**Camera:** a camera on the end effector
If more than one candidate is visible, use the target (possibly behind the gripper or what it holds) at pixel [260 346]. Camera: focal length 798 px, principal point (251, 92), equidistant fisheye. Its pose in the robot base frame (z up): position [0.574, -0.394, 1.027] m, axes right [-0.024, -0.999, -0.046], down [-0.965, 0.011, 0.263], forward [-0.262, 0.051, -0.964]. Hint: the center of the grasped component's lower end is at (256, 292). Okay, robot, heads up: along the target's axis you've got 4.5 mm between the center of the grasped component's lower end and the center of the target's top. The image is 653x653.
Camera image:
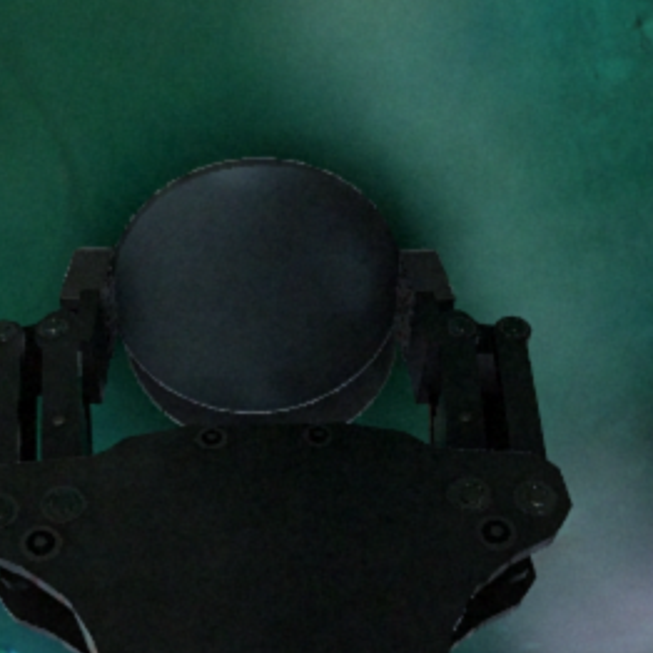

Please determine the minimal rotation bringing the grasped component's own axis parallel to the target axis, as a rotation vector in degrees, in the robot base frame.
[-5, 1, 0]
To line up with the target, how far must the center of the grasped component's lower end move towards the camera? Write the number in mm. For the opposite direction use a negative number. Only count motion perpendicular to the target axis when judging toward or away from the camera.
-16.9
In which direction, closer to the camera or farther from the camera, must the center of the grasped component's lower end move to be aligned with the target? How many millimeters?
16.9 mm farther
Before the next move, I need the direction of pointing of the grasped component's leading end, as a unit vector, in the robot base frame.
[0.03, 0.09, -1.00]
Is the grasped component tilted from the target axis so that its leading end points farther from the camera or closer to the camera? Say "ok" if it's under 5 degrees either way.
ok
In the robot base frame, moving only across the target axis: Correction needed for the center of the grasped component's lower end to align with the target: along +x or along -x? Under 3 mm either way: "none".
-x
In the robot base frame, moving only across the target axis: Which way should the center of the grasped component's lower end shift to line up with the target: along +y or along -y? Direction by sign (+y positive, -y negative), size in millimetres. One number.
-0.3
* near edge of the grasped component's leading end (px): (266, 155)
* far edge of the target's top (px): (252, 449)
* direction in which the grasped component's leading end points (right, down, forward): [-0.04, -0.29, 0.96]
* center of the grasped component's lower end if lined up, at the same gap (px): (259, 357)
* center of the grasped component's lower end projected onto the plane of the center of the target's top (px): (257, 282)
